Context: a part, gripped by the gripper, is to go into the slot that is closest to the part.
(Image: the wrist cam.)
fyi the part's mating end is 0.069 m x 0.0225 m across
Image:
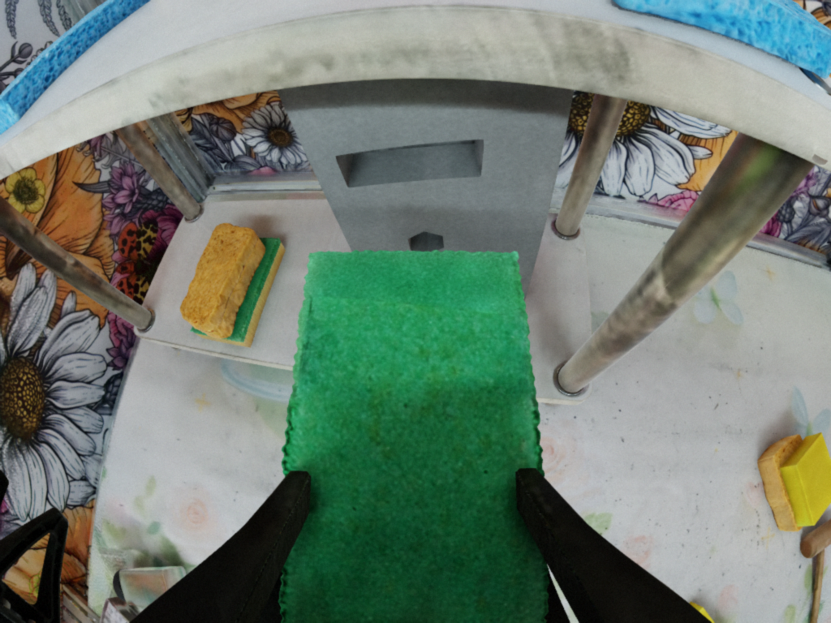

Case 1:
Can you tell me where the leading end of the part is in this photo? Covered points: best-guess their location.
(412, 267)
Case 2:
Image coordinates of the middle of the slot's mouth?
(411, 164)
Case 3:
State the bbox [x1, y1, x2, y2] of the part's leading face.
[312, 248, 514, 284]
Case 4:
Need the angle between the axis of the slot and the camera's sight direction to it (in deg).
42 degrees
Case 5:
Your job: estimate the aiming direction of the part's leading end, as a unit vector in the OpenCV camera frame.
[0.00, -0.89, 0.46]
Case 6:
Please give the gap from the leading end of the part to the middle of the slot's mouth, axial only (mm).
72.1 mm
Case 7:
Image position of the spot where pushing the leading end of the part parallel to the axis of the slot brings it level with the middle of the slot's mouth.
(410, 136)
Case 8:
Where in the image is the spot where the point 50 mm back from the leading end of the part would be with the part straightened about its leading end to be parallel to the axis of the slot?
(415, 413)
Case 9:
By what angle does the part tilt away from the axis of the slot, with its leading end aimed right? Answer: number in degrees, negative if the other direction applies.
1
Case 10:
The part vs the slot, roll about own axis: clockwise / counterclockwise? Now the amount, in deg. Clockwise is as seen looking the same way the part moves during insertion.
Clockwise, 7 degrees
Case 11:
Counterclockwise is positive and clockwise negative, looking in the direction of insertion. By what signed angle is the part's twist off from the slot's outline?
-7°
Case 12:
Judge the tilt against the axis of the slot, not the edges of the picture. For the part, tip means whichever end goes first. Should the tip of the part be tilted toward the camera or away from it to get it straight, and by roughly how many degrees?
Toward the camera, 2°
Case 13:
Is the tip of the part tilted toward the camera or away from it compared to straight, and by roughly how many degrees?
Away from the camera, 2°
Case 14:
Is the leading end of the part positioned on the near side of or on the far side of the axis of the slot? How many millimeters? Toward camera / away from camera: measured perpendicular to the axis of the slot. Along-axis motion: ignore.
Near side, 18.4 mm
